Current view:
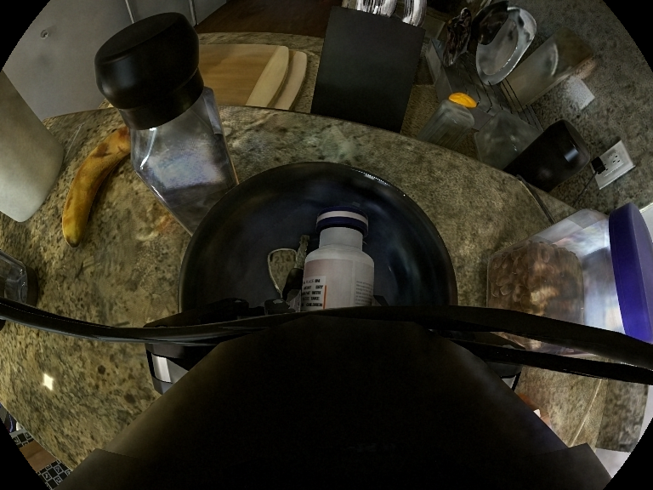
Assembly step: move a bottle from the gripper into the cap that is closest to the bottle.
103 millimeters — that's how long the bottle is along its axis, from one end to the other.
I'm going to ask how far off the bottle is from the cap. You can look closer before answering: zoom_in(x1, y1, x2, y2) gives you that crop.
zoom_in(260, 190, 400, 330)
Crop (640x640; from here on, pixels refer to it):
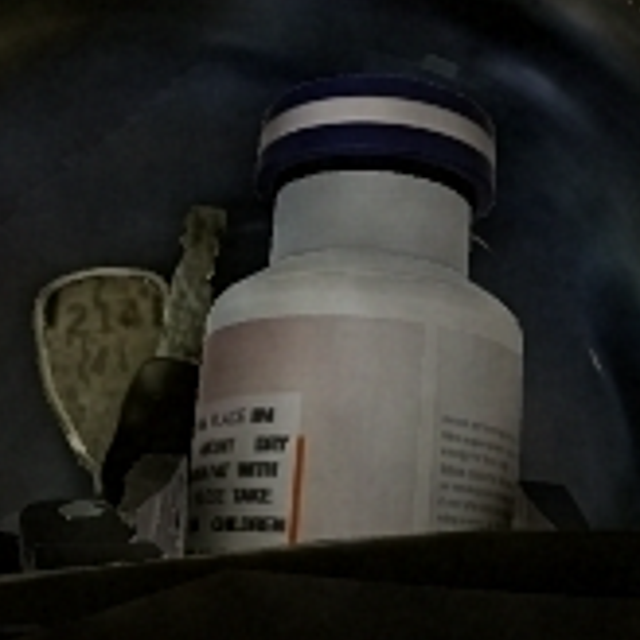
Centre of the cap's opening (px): [374, 197]
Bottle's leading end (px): [372, 208]
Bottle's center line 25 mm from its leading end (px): [362, 357]
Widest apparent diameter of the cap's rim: 212 px
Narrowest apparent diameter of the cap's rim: 79 px
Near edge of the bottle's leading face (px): [375, 170]
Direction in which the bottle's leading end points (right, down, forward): [0.08, -0.94, 0.32]
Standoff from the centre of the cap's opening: 2.6 mm
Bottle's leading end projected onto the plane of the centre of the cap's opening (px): [373, 194]
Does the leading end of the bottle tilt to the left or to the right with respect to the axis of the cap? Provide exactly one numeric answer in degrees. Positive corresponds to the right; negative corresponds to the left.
0
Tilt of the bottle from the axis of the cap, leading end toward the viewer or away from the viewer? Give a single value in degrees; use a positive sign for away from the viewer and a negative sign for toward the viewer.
0
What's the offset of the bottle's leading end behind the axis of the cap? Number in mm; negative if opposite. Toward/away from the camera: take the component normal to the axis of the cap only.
-1.6
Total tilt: 0°
